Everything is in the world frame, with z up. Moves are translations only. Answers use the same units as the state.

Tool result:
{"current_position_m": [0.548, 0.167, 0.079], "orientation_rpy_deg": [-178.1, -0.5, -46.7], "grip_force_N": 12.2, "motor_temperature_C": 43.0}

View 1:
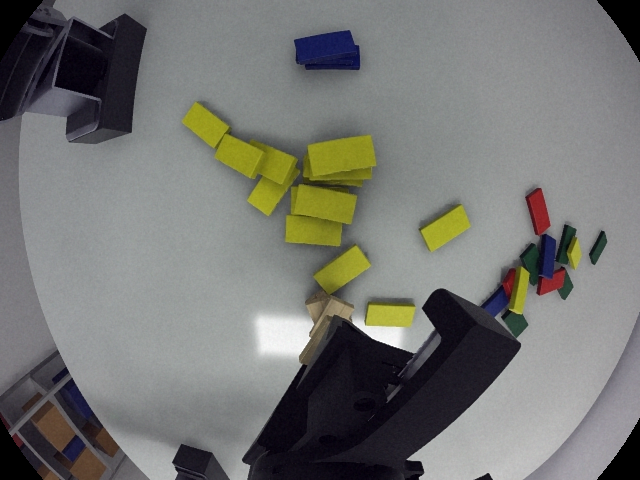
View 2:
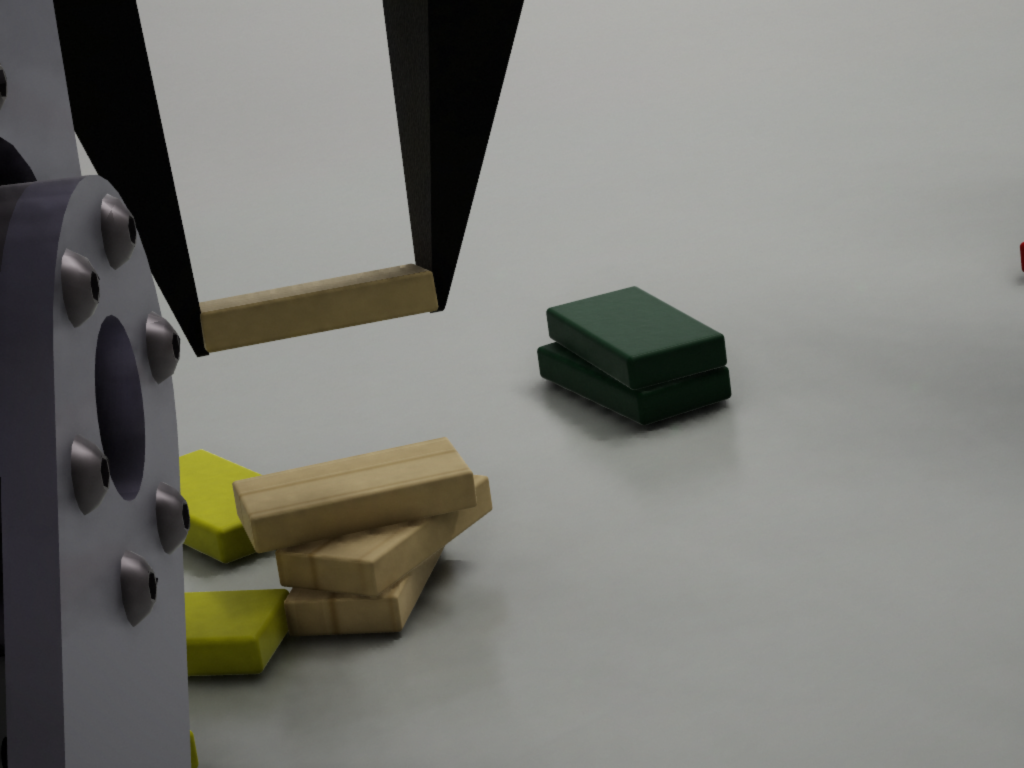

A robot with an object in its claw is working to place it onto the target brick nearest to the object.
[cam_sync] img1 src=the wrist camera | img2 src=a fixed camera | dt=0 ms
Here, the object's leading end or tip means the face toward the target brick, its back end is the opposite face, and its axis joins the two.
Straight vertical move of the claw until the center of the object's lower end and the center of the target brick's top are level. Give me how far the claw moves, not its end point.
[0.000, 0.000, -0.030]
